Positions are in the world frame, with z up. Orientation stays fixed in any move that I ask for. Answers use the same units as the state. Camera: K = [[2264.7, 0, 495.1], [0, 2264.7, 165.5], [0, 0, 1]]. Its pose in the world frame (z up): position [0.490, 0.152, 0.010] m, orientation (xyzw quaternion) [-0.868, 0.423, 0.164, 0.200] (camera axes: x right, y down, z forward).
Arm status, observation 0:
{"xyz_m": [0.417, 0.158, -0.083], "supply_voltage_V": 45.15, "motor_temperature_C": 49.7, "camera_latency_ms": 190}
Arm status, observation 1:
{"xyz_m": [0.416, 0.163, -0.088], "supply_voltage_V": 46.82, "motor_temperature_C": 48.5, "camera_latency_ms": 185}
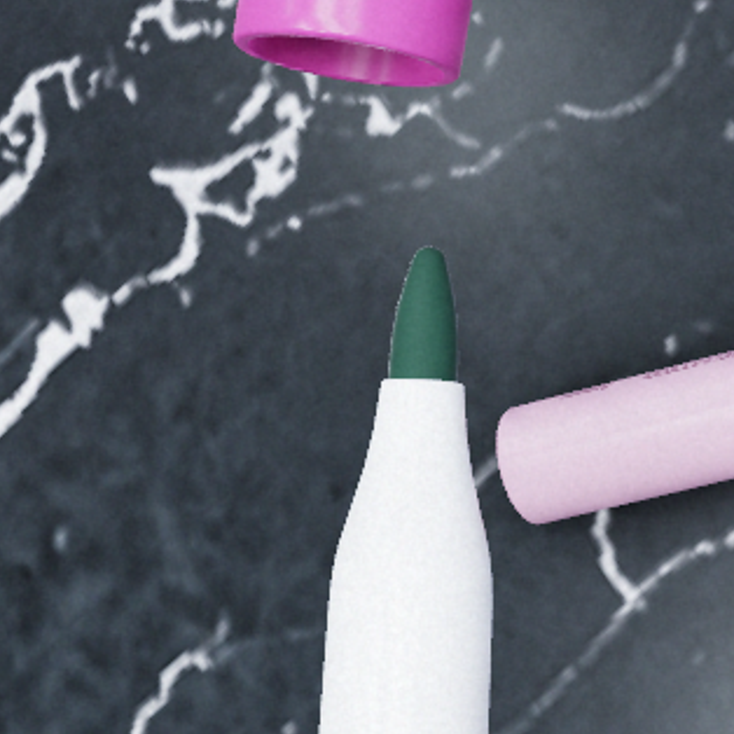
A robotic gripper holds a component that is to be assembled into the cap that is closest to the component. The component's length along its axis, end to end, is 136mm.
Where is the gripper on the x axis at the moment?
0.416 m

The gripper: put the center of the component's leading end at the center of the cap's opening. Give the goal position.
[0.422, 0.167, -0.078]
